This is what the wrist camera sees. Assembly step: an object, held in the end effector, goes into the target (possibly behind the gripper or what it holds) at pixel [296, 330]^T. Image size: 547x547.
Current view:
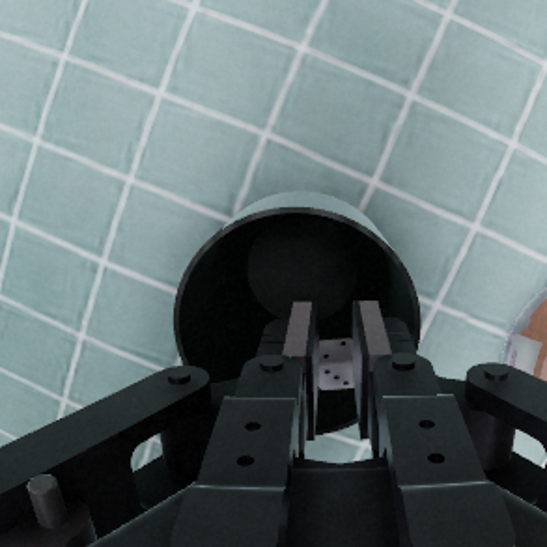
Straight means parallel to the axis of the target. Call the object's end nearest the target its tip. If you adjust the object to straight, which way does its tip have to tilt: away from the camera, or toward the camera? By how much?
Away from the camera, 17 degrees

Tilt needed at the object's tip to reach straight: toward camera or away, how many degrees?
Away, 17°

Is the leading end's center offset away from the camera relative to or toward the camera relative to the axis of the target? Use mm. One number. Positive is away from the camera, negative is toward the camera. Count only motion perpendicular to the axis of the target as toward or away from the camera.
4.6

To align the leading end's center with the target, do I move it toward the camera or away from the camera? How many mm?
Toward, 4.6 mm

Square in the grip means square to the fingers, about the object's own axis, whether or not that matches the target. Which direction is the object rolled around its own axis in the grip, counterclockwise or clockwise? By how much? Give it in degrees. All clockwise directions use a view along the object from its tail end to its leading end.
Counterclockwise, 4°

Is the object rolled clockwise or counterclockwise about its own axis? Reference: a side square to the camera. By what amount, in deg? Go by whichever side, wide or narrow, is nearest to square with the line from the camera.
Counterclockwise, 3°
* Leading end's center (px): (335, 351)
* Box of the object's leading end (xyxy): [315, 335, 355, 366]
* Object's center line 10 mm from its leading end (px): (336, 374)
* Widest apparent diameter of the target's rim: 236 px
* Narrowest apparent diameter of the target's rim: 217 px
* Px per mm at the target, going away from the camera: 3.0
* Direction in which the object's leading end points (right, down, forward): [-0.01, -0.51, 0.86]
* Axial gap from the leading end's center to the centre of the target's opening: 4.7 mm
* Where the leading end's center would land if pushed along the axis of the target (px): (335, 345)
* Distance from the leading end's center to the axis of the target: 12.8 mm
